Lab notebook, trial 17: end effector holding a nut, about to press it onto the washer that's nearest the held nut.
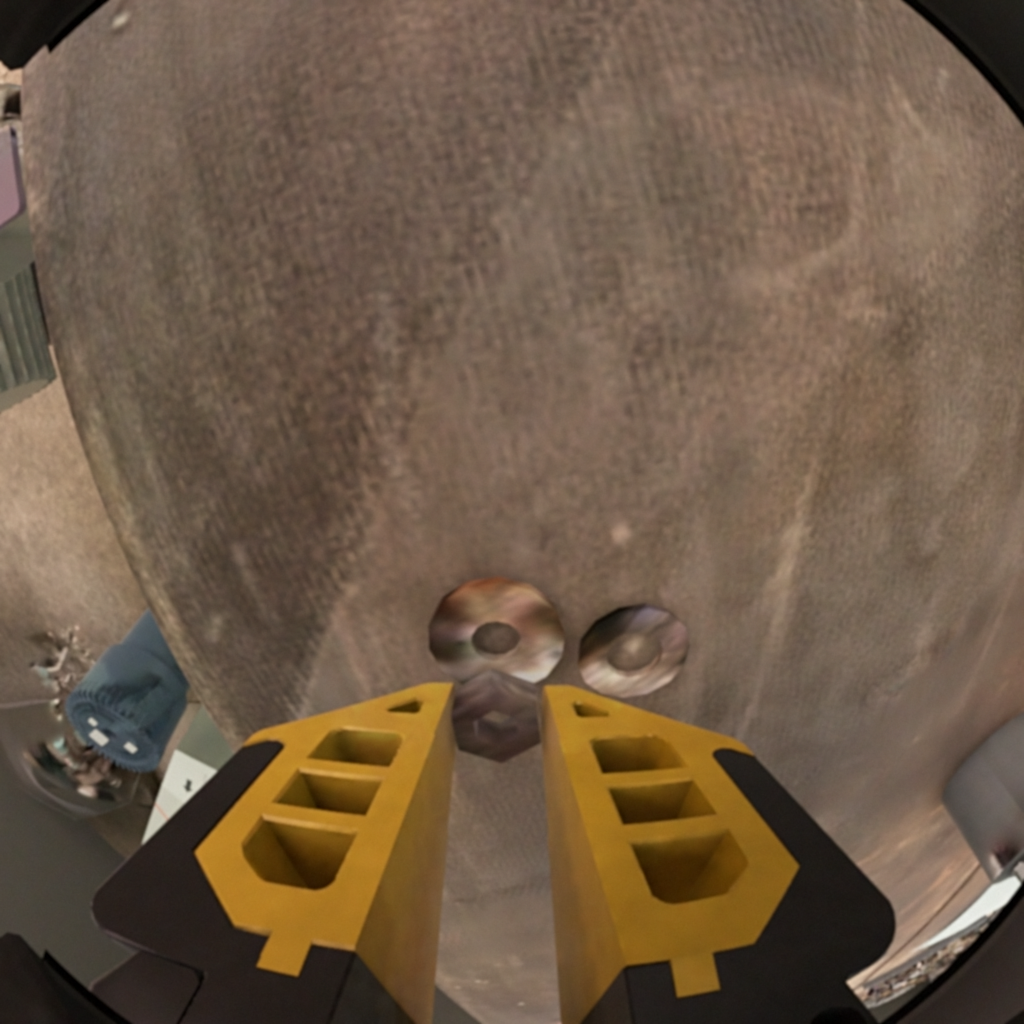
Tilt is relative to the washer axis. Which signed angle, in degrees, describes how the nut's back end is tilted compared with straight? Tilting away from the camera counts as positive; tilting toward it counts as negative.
-5°
